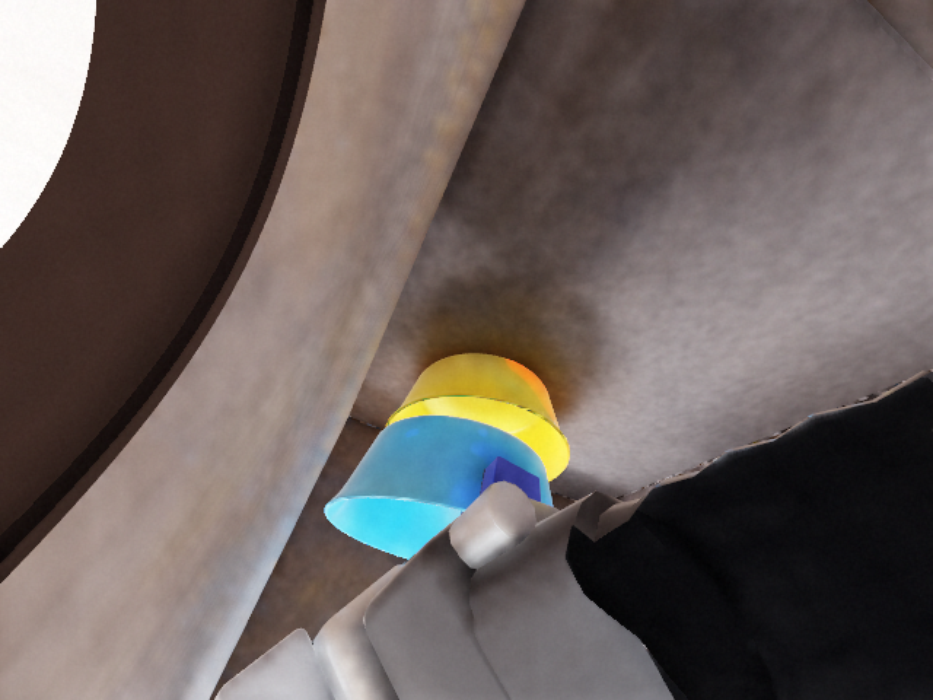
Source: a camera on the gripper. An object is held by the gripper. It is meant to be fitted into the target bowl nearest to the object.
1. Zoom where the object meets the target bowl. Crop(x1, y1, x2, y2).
crop(270, 230, 670, 630)
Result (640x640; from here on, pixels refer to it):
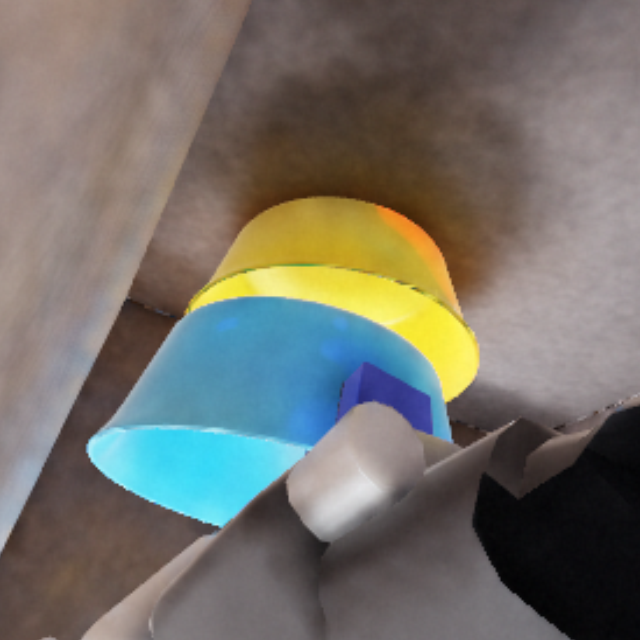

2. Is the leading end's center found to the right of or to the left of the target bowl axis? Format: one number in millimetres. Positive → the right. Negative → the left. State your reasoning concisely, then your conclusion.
Leading end at x=304, y=364, target bowl at x=326, y=354
Gap along the axis ≈ 13.9 mm
Pushed straight in, it lands at x=309, y=331
Its miss has a component of 20.5 px to the left
Scale that way ≈ 2.55 px/mm
Offset = 20.5 / 2.55 = 8.0 mm
So: -8.0

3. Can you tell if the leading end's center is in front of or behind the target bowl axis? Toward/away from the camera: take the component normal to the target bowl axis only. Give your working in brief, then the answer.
Leading end at x=304, y=364, target bowl at x=326, y=354
Gap along the axis ≈ 13.9 mm
Pushed straight in, it lands at x=309, y=331
Its miss has a component of 20.9 px toward the viewer
Scale that way ≈ 1.34 px/mm
Offset = 20.9 / 1.34 = 15.6 mm
So: in front

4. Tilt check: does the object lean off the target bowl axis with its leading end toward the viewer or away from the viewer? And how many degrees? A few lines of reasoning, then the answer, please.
Leading end at x=304, y=364
30 mm back along its center line: x=286, y=451
If it were straight, that would be at x=291, y=450
The difference has a component of 2.1 px away from the viewer
At about 1.18 px/mm, that's 2.1 / 1.18 = 1.8 mm
Its back end leans asin(1.8 / 30) = 3° that way, so its leading end points toward the viewer
So: toward, 3°

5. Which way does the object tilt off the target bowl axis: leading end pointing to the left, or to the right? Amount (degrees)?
right, 3°

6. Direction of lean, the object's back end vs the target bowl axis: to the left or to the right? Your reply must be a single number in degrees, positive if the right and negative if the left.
-3
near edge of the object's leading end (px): x=310, y=296
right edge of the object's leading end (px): x=431, y=389
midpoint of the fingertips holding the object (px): x=368, y=408
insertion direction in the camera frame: [0.13, -0.68, 0.72]
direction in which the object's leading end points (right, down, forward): [0.18, -0.71, 0.68]
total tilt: 4°
